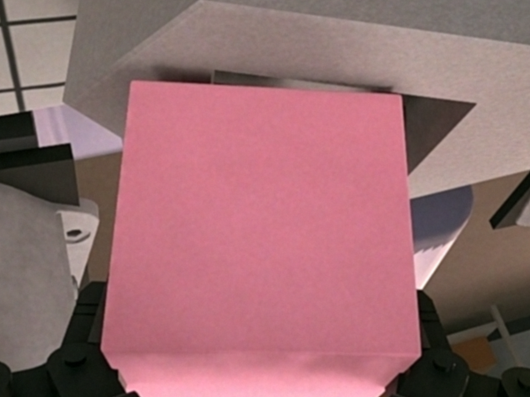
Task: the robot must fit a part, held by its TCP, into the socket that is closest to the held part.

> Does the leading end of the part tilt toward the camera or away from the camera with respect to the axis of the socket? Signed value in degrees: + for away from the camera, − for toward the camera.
9
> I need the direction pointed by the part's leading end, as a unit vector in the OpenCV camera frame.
[-0.01, -0.90, 0.43]
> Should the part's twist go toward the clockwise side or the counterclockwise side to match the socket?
clockwise
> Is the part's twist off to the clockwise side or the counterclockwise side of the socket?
counterclockwise
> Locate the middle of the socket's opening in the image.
(323, 134)
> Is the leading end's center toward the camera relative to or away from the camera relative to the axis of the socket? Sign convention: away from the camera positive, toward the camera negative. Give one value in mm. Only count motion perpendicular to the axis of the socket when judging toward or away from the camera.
-7.4
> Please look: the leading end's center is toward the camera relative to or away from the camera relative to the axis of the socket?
toward
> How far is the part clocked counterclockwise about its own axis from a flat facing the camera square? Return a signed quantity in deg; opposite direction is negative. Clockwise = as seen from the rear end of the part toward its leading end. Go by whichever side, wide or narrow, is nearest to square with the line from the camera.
-2
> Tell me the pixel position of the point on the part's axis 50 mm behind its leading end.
(258, 313)
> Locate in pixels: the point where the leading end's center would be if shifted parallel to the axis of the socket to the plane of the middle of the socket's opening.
(264, 121)
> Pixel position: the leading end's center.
(261, 152)
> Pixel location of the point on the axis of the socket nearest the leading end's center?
(322, 164)
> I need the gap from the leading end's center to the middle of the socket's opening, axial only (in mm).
10.1 mm
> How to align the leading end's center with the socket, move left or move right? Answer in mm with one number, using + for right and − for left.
18.7
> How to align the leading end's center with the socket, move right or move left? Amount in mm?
right, 18.7 mm
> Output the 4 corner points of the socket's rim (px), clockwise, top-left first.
(211, 69), (478, 103), (403, 180), (205, 158)
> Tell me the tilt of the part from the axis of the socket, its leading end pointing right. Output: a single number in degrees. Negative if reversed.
-4
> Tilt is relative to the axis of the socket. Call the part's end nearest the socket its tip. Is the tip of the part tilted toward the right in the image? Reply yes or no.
no
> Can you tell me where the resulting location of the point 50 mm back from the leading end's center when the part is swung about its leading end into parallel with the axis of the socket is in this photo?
(247, 319)
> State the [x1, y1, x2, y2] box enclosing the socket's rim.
[205, 69, 478, 180]
